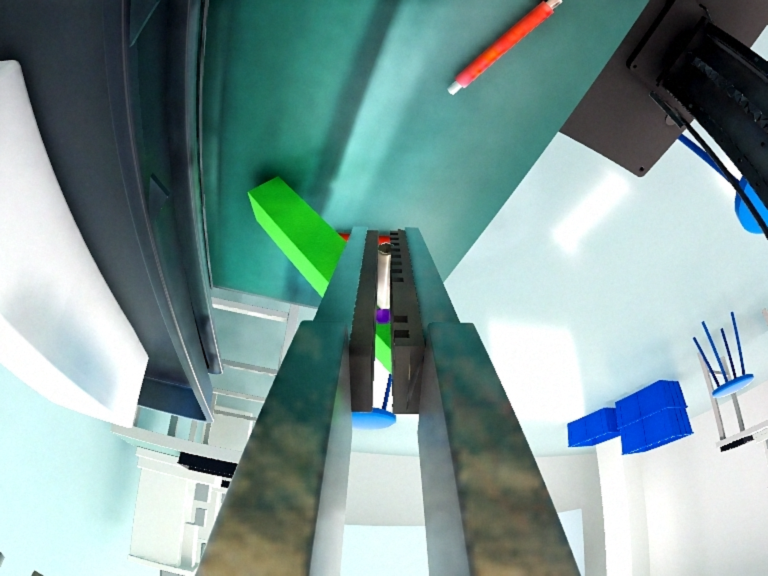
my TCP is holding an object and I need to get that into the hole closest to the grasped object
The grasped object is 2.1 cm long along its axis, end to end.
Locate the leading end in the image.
(384, 303)
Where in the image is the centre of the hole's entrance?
(382, 315)
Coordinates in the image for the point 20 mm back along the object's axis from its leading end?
(386, 251)
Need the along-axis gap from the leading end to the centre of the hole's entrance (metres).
0.015 m
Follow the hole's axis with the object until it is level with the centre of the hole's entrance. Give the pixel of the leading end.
(383, 329)
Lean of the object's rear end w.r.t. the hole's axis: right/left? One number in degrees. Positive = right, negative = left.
0
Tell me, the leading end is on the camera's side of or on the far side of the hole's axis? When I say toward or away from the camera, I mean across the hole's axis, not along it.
camera's side
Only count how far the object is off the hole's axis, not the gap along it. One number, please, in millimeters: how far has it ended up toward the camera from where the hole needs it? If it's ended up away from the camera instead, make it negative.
+5 mm
